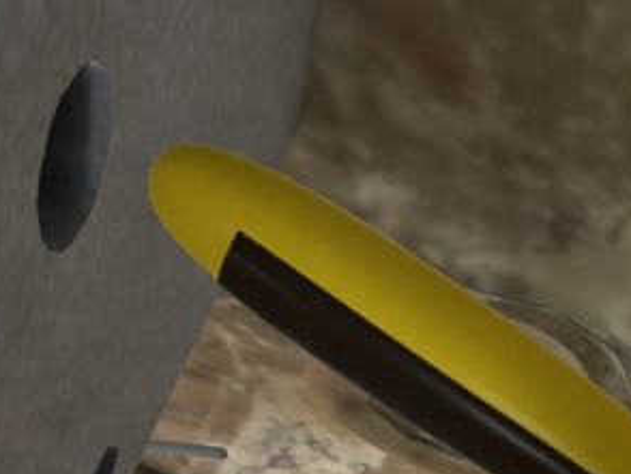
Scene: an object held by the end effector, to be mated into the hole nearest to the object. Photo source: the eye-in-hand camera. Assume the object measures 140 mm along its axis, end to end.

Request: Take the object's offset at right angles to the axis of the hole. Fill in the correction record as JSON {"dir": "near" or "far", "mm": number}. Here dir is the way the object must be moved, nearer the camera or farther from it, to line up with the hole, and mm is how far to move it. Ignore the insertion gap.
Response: {"dir": "near", "mm": 2.5}
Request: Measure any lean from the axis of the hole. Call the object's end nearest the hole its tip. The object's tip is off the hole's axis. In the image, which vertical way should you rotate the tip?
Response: Down
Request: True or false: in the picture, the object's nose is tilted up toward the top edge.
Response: True
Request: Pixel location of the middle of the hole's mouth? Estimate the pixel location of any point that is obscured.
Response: [76, 161]
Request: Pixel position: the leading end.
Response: [158, 168]
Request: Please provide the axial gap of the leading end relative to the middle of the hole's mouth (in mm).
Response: 3.3
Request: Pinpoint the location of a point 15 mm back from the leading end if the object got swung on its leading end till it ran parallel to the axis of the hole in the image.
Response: [400, 282]
